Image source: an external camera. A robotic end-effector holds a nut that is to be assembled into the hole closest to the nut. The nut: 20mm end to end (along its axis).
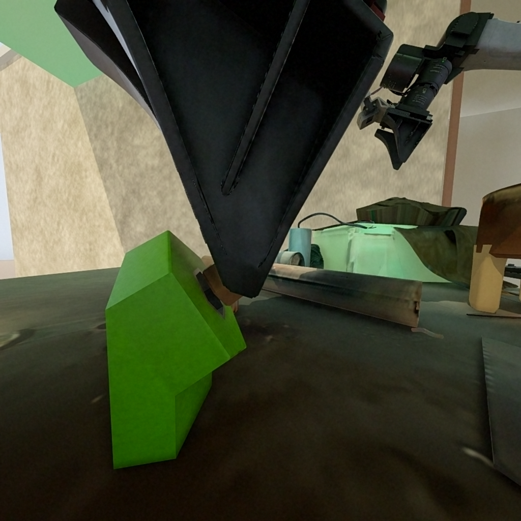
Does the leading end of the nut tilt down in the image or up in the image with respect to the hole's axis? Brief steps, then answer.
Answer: Leading end at (214, 288)
10 mm back along its center line: (235, 273)
If it were straight, that would be at (236, 274)
The difference has a component of 1.8 px up in the image
At about 2.46 px/mm, that's 1.8 / 2.46 = 0.7 mm
Its rear end leans asin(0.7 / 10) = 4° that way, so its leading end points down in the image
Answer: Down

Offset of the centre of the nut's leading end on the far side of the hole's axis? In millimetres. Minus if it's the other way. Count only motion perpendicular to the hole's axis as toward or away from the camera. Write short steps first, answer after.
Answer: Leading end at (214, 288), hole at (210, 292)
Gap along the axis ≈ 2.5 mm
Pushed straight in, it lands at (209, 291)
Its miss has a component of 1.0 px toward the camera
Scale that way ≈ 0.55 px/mm
Offset = 1.0 / 0.55 = 1.8 mm
Answer: -1.8

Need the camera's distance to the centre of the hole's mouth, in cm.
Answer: 7.6 cm
